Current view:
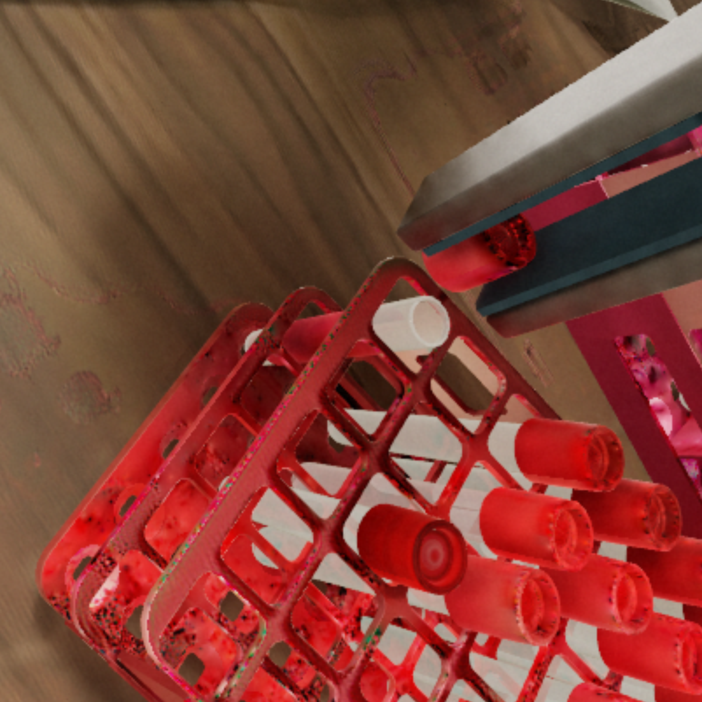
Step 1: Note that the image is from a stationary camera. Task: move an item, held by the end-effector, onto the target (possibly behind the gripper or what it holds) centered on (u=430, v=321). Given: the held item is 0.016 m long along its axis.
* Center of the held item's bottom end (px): (447, 259)
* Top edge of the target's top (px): (423, 295)
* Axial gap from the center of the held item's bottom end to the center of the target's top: 8.0 mm
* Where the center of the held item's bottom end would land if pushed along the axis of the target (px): (420, 266)
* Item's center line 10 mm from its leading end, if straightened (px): (485, 250)
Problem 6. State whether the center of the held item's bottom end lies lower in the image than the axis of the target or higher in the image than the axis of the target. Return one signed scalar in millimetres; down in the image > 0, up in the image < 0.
-12.0
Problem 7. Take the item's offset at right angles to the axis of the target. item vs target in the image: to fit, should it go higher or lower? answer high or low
low
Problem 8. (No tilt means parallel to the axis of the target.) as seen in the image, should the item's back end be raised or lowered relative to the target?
it should be lowered.
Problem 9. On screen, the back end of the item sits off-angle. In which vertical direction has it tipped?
Up
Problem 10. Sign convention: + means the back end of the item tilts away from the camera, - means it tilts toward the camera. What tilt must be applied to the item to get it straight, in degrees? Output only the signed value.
-4
